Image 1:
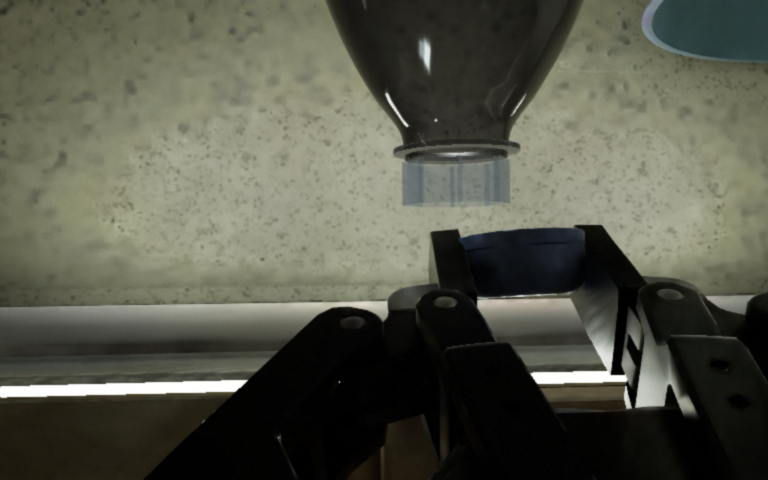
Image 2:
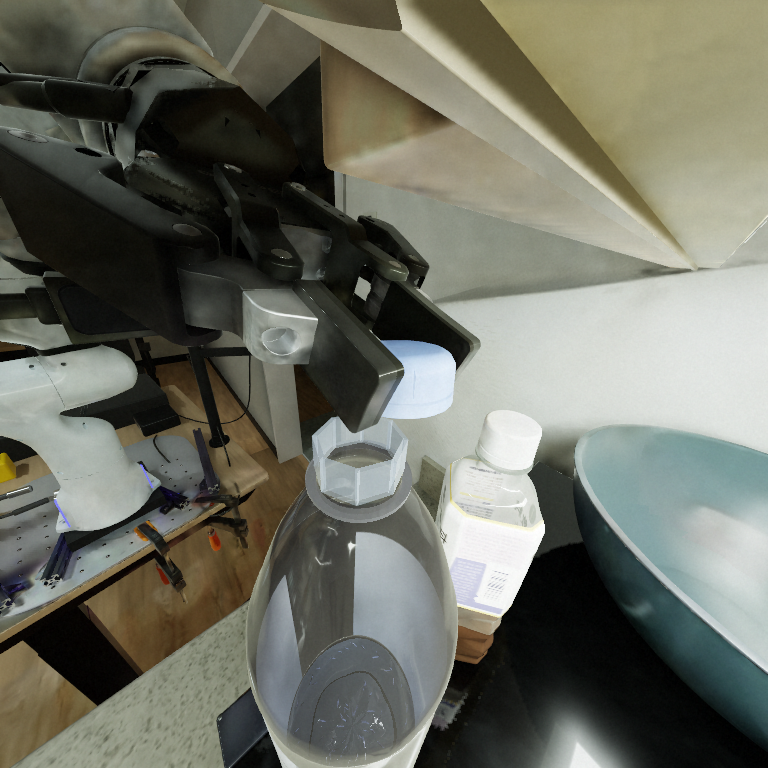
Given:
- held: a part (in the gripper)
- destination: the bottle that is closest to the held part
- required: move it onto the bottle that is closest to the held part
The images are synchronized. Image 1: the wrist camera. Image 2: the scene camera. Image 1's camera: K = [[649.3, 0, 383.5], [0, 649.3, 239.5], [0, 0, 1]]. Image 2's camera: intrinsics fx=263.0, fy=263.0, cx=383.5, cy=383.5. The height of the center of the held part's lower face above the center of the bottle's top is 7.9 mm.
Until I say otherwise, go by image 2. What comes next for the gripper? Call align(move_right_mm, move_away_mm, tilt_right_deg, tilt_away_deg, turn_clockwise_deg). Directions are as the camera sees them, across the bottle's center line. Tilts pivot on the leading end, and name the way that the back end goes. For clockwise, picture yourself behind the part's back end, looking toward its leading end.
align(-10.5, -11.4, 2, -6, 0)
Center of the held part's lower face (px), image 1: [518, 235]
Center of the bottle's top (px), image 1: [456, 205]
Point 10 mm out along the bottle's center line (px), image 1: [456, 244]
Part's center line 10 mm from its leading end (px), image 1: [521, 275]
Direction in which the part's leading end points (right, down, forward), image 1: [-0.06, -0.99, 0.11]
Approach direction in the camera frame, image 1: [-0.01, -1.00, 0.00]
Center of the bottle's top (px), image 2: [360, 437]
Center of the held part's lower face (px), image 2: [398, 395]
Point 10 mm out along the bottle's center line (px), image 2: [361, 406]
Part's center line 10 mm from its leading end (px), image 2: [400, 364]
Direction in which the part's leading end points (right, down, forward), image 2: [-0.02, 0.94, 0.33]
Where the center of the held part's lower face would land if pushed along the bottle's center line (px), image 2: [397, 417]
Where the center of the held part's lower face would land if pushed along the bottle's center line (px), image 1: [517, 204]
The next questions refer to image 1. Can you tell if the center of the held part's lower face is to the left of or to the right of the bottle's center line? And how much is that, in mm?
Right, 15.3 mm
